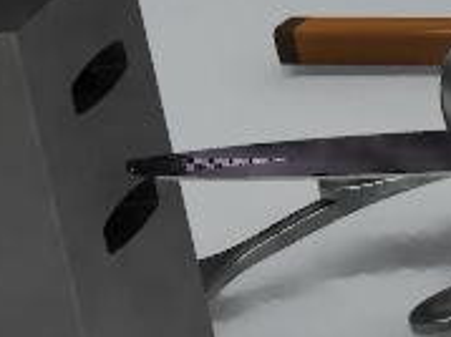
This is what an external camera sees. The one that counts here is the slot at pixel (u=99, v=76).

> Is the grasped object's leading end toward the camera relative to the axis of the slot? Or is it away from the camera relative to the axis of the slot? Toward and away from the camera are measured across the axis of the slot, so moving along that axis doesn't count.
toward
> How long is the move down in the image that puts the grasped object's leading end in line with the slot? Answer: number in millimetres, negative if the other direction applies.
-14
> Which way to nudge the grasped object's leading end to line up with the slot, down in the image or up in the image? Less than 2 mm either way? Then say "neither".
up
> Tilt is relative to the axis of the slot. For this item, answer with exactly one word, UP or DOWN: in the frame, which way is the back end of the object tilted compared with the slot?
DOWN
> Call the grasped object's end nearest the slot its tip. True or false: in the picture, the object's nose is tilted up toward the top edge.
True
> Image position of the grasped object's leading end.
(124, 165)
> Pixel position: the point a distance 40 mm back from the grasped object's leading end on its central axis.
(378, 156)
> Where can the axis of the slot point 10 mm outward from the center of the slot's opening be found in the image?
(160, 71)
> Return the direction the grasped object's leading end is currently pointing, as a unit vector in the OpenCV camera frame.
[-0.92, 0.02, 0.38]
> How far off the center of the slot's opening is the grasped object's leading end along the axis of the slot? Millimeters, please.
6 mm
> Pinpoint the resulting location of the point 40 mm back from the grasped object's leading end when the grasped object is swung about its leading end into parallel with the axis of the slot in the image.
(374, 145)
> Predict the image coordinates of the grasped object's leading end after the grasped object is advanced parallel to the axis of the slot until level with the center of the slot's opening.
(90, 168)
